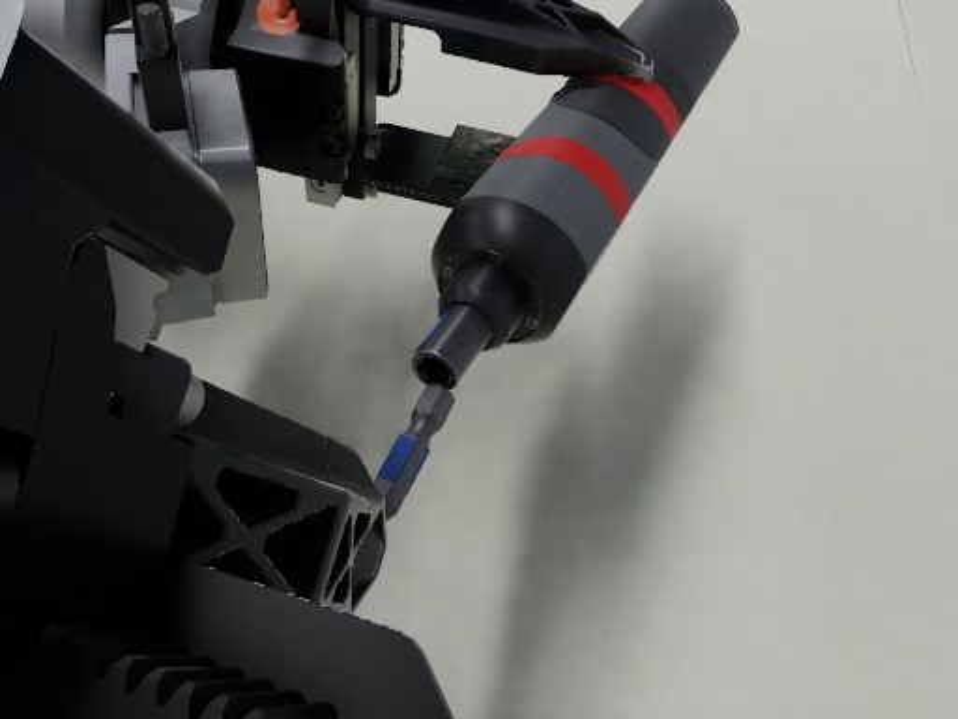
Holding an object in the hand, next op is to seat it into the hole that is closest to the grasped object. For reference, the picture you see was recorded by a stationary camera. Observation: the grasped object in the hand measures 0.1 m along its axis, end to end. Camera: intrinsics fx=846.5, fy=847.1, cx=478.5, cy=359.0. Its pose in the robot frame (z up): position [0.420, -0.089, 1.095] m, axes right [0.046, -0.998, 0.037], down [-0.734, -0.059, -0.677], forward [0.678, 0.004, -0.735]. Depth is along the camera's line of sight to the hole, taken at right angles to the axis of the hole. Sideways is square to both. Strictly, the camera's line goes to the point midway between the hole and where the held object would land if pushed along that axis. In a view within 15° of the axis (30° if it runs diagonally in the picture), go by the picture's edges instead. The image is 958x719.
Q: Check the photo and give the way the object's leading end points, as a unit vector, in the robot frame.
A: [0.93, -0.34, 0.13]
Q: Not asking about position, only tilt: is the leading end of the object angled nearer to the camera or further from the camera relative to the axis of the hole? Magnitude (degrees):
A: 8° nearer
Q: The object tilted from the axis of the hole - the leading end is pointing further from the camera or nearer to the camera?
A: Nearer
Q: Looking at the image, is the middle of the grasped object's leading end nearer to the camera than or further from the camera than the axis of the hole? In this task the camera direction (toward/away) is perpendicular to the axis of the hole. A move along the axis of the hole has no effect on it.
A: Further
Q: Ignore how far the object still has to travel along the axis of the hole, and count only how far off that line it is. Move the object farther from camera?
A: No
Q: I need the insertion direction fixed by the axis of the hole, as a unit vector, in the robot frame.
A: [0.92, -0.39, -0.04]
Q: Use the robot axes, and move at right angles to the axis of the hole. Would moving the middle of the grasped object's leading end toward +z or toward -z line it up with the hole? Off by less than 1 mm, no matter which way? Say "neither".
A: +z
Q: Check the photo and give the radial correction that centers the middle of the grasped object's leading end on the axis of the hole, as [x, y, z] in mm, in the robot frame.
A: [1.0, 1.8, 4.4]
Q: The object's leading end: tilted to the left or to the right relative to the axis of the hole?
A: Left
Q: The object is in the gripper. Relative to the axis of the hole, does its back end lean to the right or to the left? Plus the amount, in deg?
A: 7° right
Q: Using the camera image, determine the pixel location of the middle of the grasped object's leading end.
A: x=441, y=392
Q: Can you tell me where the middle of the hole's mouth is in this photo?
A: x=433, y=371
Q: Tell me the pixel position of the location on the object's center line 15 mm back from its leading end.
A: x=408, y=455
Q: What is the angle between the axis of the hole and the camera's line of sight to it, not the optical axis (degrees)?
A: 52
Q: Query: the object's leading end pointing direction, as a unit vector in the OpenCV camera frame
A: [0.39, -0.75, 0.53]
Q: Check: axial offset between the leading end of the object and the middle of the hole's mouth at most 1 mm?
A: Yes
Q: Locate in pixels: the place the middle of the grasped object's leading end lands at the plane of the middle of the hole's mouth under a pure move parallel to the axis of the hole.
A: x=442, y=391
